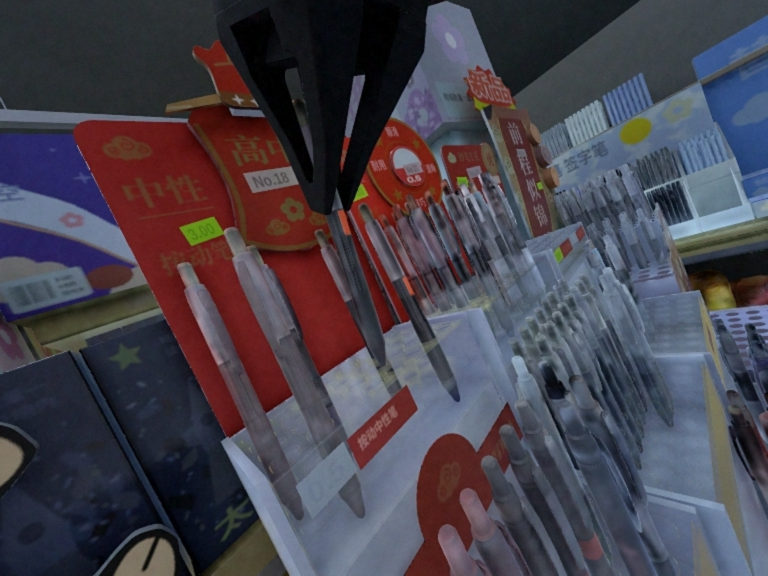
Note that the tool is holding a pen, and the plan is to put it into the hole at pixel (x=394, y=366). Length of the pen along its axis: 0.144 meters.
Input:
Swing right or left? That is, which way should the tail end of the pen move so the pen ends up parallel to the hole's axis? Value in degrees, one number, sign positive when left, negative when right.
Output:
6
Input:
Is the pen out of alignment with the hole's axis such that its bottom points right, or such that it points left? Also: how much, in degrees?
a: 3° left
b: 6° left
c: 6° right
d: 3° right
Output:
b
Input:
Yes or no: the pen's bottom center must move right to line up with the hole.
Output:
Yes
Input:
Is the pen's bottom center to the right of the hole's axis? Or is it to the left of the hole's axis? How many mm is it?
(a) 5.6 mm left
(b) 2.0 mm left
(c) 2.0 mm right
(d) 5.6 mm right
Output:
a
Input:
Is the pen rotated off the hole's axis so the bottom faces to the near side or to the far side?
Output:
Far side
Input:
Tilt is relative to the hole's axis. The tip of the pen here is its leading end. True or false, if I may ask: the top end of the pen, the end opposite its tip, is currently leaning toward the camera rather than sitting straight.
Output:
True
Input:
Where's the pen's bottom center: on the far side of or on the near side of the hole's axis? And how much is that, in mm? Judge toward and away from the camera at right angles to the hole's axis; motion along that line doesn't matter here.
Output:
Far side, 2.5 mm
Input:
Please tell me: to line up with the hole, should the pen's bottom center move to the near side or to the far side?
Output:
Near side
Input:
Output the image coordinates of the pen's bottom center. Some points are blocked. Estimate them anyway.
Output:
(383, 365)
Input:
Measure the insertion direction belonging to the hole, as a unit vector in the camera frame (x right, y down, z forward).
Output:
[0.41, 0.91, 0.07]
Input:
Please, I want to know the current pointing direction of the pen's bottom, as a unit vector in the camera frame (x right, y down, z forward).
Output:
[0.29, 0.94, 0.18]
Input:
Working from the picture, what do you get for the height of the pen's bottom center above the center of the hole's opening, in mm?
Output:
2.6 mm
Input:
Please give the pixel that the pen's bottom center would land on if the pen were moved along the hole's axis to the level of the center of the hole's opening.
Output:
(385, 369)
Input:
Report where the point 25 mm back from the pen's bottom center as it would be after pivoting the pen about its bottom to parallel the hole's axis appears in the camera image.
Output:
(365, 326)
